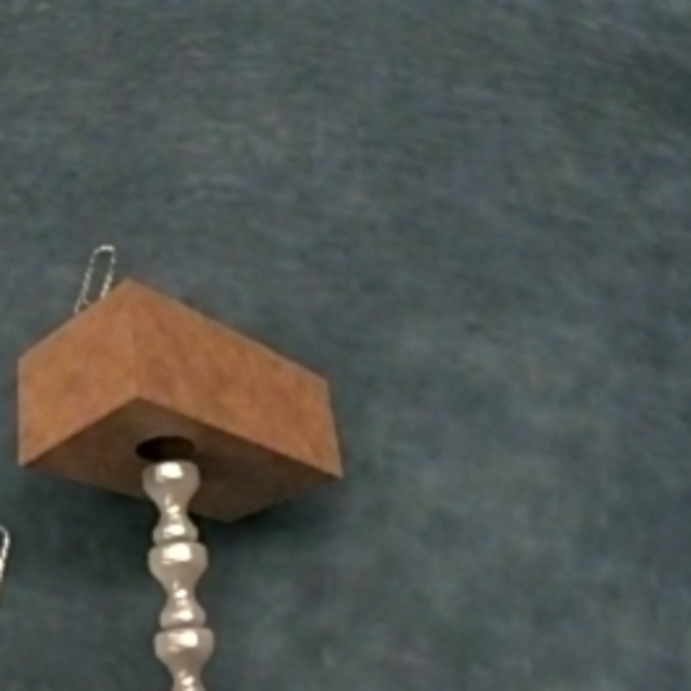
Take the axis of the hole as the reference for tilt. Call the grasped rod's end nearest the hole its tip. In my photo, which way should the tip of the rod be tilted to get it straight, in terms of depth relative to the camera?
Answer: Away from the camera
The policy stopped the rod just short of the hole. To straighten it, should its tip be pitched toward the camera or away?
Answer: Its tip should be pitched away from the camera.
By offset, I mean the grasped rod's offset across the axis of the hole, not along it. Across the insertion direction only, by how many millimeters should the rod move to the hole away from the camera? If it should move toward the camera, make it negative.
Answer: -4 mm
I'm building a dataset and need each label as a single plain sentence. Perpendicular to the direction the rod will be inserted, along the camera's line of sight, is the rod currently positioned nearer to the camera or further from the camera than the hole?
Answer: It is positioned further from the camera.
